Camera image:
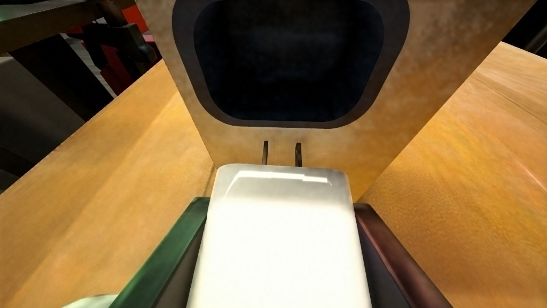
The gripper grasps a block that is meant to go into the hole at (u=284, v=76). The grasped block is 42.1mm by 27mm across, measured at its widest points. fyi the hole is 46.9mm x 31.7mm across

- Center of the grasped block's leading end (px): (282, 143)
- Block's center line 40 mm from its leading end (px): (278, 262)
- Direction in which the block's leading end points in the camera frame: [0.05, -0.87, 0.49]
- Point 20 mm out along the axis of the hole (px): (283, 121)
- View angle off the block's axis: 57 deg
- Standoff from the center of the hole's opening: 1.1 mm
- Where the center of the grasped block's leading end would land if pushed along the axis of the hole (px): (282, 141)

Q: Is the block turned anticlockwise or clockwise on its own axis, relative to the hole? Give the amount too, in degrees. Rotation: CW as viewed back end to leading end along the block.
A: Clockwise, 3 deg

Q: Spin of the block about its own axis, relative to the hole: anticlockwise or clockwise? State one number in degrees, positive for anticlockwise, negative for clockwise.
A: -3

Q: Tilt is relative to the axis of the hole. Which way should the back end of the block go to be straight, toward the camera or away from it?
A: Toward the camera, by 10°.

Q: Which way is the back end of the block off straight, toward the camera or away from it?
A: Away from the camera, by 10°.

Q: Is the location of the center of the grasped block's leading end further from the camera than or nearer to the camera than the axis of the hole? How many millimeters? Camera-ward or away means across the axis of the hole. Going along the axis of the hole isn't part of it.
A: Further, 26.6 mm

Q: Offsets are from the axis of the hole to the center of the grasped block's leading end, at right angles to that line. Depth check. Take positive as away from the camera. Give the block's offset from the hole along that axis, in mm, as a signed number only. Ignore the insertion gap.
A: +26.6

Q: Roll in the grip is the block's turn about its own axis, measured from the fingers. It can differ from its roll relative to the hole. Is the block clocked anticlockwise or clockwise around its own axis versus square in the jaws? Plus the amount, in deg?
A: Clockwise, 1 deg
